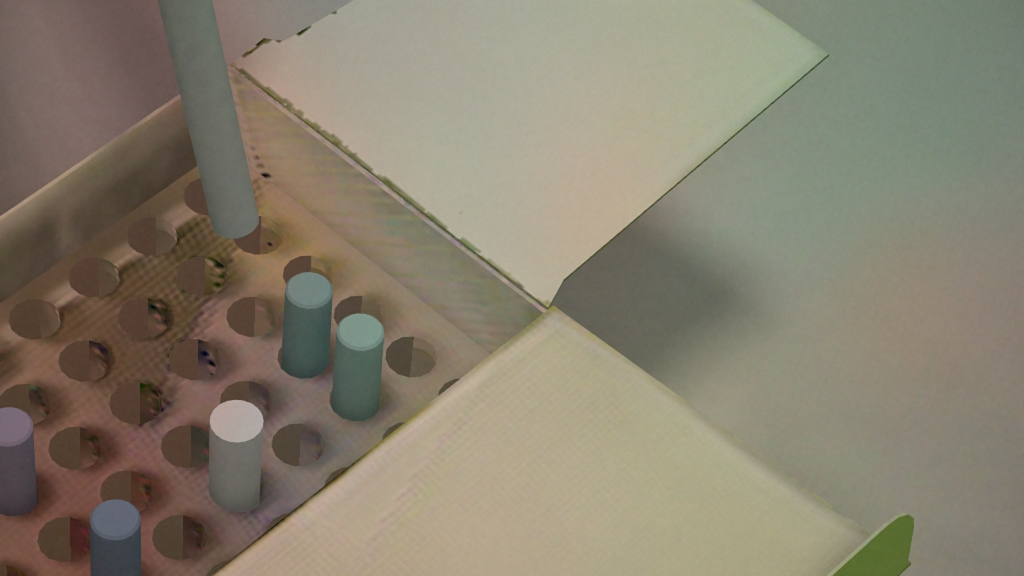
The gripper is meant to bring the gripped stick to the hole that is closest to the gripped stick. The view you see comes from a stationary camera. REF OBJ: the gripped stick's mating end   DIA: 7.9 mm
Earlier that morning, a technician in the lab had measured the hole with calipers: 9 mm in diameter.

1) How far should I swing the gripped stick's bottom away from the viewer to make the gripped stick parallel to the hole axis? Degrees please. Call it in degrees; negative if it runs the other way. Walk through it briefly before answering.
Bottom at (236, 224)
30 mm back along its center line: (204, 85)
If it were straight, that would be at (239, 102)
The difference has a component of 19.2 px away from the viewer
At about 4.59 px/mm, that's 19.2 / 4.59 = 4.2 mm
Its tail end leans asin(4.2 / 30) = 8° that way, so its bottom points toward the viewer
=> 8
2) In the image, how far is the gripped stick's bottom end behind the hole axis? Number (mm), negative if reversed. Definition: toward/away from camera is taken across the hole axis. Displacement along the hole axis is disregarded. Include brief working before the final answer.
Bottom at (236, 224), hole at (252, 316)
Gap along the axis ≈ 22.1 mm
Pushed straight in, it lands at (233, 309)
Its miss has a component of 7.1 px away from the viewer
Scale that way ≈ 4.52 px/mm
Offset = 7.1 / 4.52 = 1.6 mm
=> 1.6
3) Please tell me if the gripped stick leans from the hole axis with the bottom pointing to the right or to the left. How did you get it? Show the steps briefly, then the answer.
Bottom at (236, 224)
30 mm back along its center line: (204, 85)
If it were straight, that would be at (239, 102)
The difference has a component of 36.3 px to the left
At about 6.28 px/mm, that's 36.3 / 6.28 = 5.8 mm
Its tail end leans asin(5.8 / 30) = 11° that way, so its bottom points to the right
=> Right
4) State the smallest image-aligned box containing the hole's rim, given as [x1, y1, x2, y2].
[226, 296, 278, 336]
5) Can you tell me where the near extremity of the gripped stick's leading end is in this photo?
(234, 240)
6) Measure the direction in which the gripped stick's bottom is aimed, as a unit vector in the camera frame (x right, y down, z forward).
[0.12, 0.73, 0.67]
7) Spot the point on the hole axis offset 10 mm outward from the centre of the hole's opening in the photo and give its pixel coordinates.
(253, 279)
